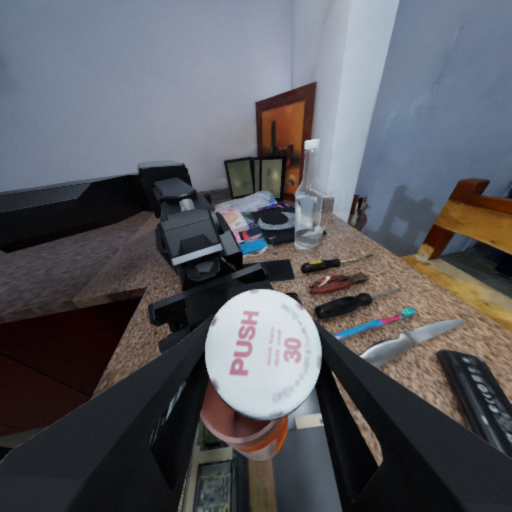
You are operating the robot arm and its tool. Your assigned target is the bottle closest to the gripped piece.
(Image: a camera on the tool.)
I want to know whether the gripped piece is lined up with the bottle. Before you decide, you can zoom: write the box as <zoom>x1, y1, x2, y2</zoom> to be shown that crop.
<zoom>150, 250, 400, 500</zoom>
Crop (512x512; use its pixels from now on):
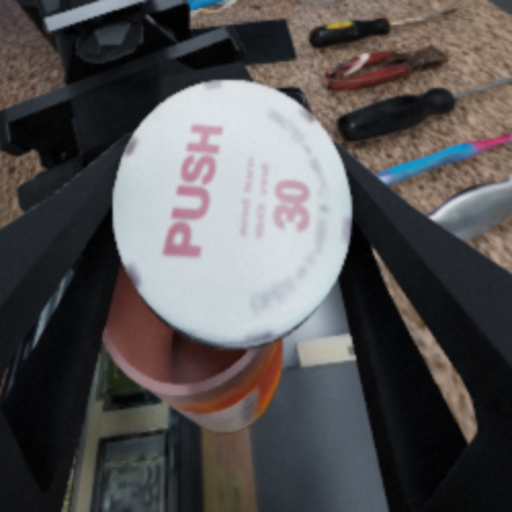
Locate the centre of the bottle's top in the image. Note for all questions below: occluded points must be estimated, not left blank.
[188, 255]
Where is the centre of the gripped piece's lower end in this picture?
[230, 197]
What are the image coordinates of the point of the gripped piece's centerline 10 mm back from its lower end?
[230, 186]
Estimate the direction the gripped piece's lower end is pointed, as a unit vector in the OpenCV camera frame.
[0.02, 0.67, 0.74]
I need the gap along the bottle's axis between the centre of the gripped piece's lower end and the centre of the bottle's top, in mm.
8.6 mm
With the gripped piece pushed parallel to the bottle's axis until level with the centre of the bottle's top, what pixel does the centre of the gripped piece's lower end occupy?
[233, 212]
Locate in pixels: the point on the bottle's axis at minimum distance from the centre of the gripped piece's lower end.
[183, 241]
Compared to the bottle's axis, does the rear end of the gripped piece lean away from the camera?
No
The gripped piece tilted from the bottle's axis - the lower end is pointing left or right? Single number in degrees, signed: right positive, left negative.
-1
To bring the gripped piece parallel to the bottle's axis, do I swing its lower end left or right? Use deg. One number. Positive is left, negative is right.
-1
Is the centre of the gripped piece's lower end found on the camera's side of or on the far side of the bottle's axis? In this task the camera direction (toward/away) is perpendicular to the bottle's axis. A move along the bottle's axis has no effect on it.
Far side
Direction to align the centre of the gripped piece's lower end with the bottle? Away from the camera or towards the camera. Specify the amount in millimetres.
Towards, 5.9 mm
